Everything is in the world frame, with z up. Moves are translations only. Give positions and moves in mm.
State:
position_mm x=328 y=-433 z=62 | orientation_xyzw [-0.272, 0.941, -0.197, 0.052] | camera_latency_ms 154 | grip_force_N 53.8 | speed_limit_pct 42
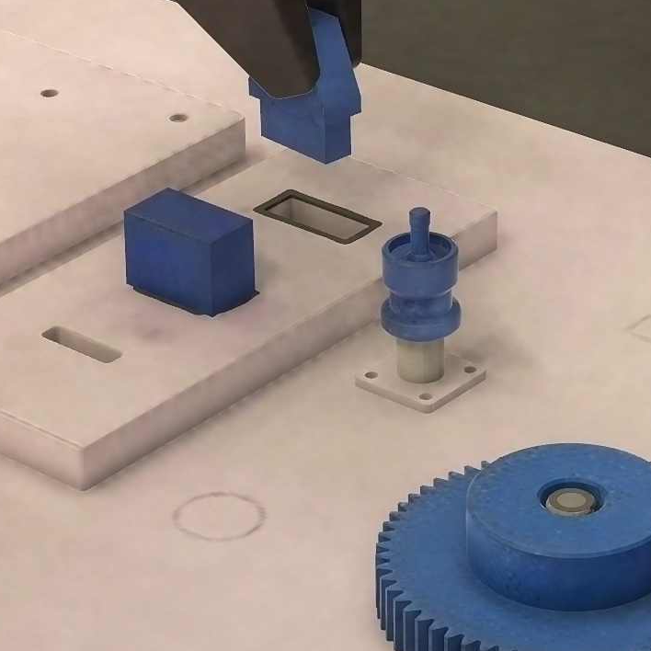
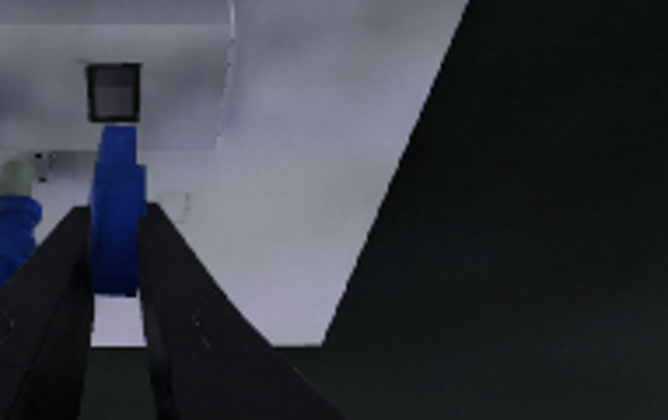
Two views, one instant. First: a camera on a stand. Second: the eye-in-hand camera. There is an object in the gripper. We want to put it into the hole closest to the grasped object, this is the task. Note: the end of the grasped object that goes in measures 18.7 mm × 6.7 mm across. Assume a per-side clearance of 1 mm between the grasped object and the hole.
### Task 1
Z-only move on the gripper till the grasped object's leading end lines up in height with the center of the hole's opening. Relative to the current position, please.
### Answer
x=0 y=0 z=-14
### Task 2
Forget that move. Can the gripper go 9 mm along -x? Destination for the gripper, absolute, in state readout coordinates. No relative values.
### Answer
x=319 y=-433 z=62
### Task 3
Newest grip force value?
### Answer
53.8 N
